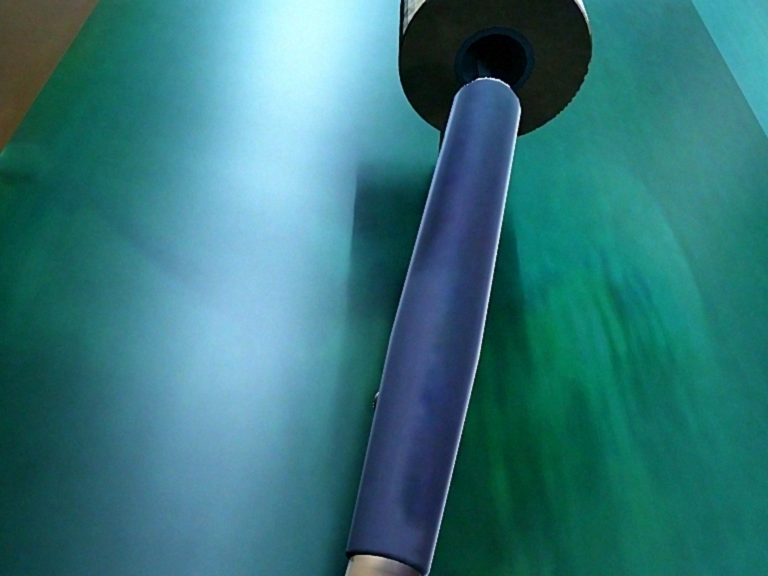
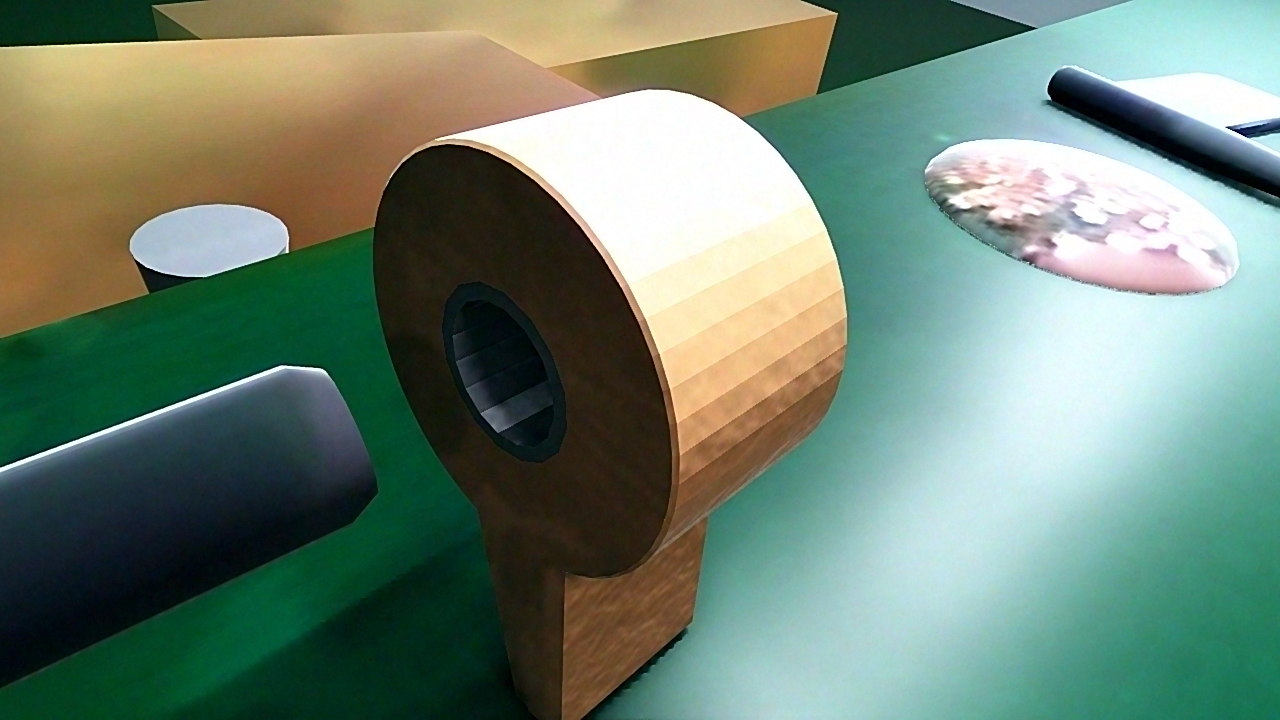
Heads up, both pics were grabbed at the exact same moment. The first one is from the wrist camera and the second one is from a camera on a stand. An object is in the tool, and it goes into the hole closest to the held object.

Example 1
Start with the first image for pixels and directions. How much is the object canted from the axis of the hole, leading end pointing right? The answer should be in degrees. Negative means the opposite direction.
12
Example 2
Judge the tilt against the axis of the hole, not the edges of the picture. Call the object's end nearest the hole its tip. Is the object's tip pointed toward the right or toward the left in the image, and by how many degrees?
Toward the right, 12°
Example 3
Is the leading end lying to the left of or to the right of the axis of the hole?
left
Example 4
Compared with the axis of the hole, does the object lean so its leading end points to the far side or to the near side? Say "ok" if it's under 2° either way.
ok
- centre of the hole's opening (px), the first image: [493, 64]
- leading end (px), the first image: [488, 101]
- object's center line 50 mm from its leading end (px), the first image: [463, 212]
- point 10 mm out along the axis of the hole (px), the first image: [496, 80]
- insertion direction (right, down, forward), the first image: [0.03, -0.75, 0.66]
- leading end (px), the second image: [348, 433]
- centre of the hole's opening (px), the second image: [500, 374]
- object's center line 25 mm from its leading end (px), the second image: [131, 523]
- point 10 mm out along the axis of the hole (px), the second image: [440, 403]
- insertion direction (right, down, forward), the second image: [0.68, -0.37, 0.63]
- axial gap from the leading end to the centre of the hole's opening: 21.6 mm
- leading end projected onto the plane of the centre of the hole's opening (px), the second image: [485, 369]
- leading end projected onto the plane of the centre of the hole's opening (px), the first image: [483, 64]
